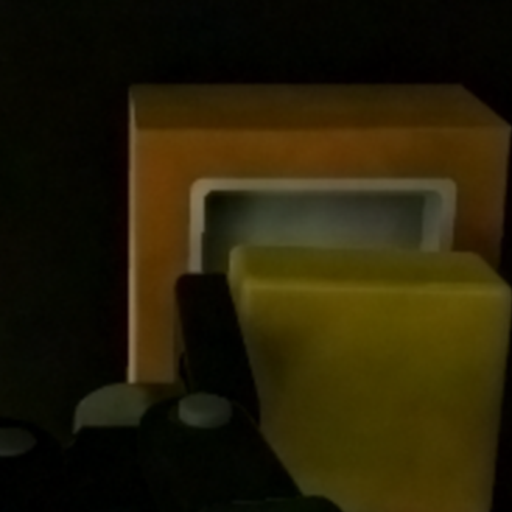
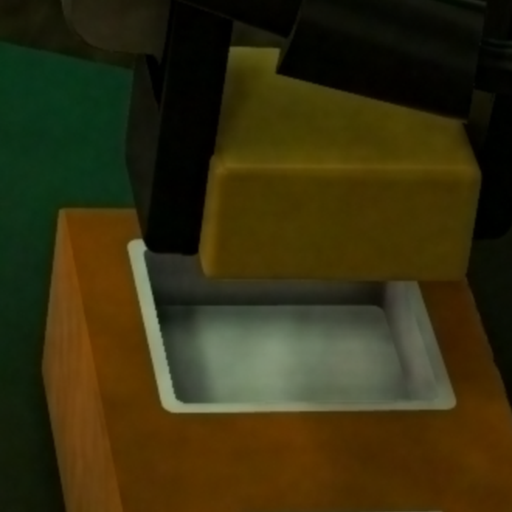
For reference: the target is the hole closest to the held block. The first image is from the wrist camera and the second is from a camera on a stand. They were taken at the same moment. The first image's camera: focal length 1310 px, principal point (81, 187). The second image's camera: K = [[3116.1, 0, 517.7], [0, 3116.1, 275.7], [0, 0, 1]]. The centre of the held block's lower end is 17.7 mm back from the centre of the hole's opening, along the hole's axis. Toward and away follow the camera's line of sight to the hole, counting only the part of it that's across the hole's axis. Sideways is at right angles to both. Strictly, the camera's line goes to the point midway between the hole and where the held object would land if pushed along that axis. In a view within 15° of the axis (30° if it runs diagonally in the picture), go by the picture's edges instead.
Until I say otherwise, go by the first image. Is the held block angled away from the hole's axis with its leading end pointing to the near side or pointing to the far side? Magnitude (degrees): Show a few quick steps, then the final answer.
If it were straight, the held block would be seen about 27° from end-on
It's seen about 22° from end-on
Its rear end leans 27 - 22 = 5° to the near side, so its leading end points to the far side
So: far side, 5°
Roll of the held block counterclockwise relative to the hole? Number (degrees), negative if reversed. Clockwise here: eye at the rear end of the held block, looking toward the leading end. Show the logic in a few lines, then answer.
Across its leading end, its midline runs from (223, 352) to (469, 361)
Matched to the hole, that would run from (223, 356) to (470, 357)
So it's rolled about 2° clockwise
So: -2
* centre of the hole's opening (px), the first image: (317, 294)
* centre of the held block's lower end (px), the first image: (346, 356)
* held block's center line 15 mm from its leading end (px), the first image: (368, 400)
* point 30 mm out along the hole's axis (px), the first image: (358, 387)
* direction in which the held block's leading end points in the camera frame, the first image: [0.02, -0.22, 0.97]
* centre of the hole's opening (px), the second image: (289, 322)
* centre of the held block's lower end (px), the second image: (317, 218)
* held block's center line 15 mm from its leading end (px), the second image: (330, 113)
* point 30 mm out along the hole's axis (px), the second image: (321, 128)
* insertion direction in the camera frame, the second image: [-0.17, 0.79, 0.59]
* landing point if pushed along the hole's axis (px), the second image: (298, 330)
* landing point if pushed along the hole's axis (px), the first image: (323, 305)
